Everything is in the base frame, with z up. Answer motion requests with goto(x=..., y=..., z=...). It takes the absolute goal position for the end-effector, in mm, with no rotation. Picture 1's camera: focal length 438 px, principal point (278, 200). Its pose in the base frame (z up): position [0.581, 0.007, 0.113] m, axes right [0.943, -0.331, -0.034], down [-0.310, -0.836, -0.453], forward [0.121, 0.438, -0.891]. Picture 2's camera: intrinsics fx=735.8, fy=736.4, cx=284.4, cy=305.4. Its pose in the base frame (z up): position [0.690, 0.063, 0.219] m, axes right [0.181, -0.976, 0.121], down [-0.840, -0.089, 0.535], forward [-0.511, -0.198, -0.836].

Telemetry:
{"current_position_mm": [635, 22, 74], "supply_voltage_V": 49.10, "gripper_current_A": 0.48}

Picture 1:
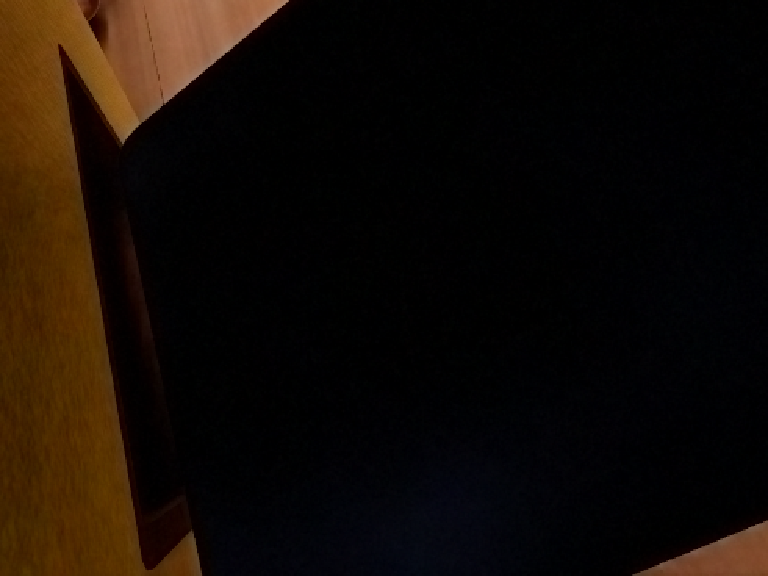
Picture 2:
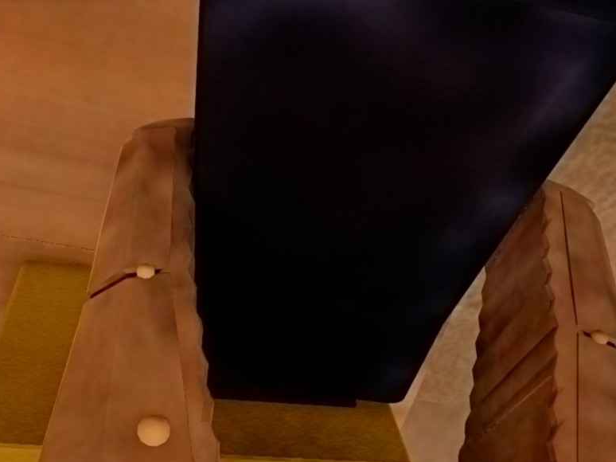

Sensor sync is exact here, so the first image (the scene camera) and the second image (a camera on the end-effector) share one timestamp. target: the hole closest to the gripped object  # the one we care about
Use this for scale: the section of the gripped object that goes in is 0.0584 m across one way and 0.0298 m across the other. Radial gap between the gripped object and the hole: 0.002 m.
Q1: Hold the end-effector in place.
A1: goto(x=635, y=22, z=74)

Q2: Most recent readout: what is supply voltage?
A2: 49.10 V

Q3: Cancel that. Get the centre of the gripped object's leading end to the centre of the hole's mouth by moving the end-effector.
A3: goto(x=624, y=39, z=67)
